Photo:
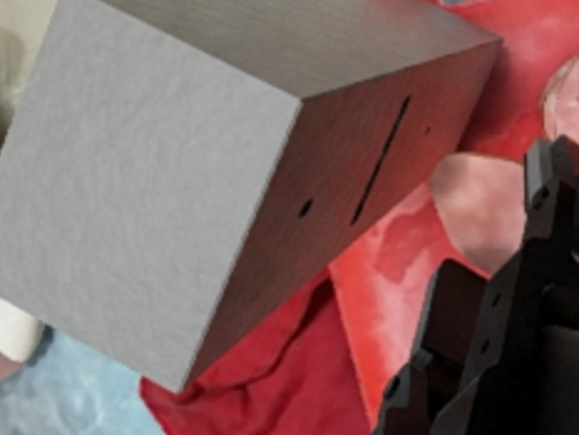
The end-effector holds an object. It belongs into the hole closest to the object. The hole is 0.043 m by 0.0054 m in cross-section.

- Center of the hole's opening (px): [380, 160]
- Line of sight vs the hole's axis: 76 degrees
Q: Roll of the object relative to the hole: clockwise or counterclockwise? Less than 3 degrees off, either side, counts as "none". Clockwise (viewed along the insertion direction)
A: Counterclockwise
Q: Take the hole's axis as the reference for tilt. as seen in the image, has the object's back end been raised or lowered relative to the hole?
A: it's been lowered.
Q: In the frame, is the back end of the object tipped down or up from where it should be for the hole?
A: down
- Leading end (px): [434, 167]
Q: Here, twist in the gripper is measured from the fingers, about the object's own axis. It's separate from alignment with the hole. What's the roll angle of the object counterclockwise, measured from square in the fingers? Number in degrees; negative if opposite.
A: 19
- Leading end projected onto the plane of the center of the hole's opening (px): [389, 145]
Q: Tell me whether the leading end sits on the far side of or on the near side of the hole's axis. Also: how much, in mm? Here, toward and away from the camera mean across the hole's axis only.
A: Hard to tell from this view: probably between 2.0 mm to the near side and 11.0 mm to the far side. I'd look again from closer, or from another side.
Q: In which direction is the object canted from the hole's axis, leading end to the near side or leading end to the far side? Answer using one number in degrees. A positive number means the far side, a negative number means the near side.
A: 1
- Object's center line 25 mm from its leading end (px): [502, 218]
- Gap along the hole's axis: 15.1 mm
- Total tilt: 10 degrees
